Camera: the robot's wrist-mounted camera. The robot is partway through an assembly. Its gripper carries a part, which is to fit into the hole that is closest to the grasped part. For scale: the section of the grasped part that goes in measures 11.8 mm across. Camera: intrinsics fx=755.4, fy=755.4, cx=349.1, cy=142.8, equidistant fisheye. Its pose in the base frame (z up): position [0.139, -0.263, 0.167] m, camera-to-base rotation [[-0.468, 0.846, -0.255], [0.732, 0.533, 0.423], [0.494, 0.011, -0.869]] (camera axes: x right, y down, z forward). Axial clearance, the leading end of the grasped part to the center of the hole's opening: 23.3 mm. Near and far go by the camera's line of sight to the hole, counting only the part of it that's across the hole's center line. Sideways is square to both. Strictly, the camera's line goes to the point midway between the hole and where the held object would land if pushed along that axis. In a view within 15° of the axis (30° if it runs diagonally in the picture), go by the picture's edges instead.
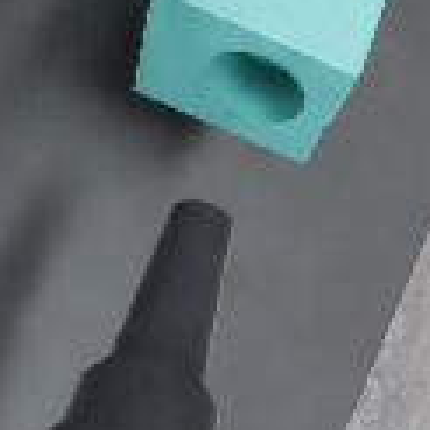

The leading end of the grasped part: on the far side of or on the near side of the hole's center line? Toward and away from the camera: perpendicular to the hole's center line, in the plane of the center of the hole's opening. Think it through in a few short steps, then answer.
Leading end at (201, 218), hole at (254, 88)
Gap along the axis ≈ 23.3 mm
Pushed straight in, it lands at (251, 102)
Its miss has a component of 14.1 px to the far side
Scale that way ≈ 3.39 px/mm
Offset = 14.1 / 3.39 = 4.2 mm
=> Far side
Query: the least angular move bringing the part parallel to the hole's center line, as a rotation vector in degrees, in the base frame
[1, 8, -2]
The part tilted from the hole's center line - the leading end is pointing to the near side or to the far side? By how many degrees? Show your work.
If it were straight, the part would be seen about 66° from end-on
It's seen about 60° from end-on
Its tail end leans 66 - 60 = 6° to the near side, so its leading end points to the far side
=> 6° to the far side
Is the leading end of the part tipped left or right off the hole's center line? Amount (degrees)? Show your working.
Leading end at (201, 218)
20 mm back along its center line: (167, 336)
If it were straight, that would be at (154, 336)
The difference has a component of 12.3 px right
At about 7.08 px/mm, that's 12.3 / 7.08 = 1.7 mm
Its tail end leans asin(1.7 / 20) = 5° that way, so its leading end points left
=> 5° left
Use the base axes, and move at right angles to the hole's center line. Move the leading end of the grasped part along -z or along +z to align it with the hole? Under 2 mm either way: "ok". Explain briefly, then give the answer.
Move right ≈ -0.4 mm, along [-0.13, 0.94, 0.33]
Move to the far side ≈ -4.1 mm, along [0.34, 0.35, -0.87]
z: -0.4 × 0.33 + -4.1 × -0.87 = 3.4 mm
=> +z
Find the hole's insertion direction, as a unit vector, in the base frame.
[-0.93, 0.00, -0.36]
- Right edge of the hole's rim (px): (303, 109)
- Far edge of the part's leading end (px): (195, 233)
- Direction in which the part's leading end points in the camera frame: [0.14, -0.77, 0.62]
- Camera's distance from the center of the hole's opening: 12.4 cm
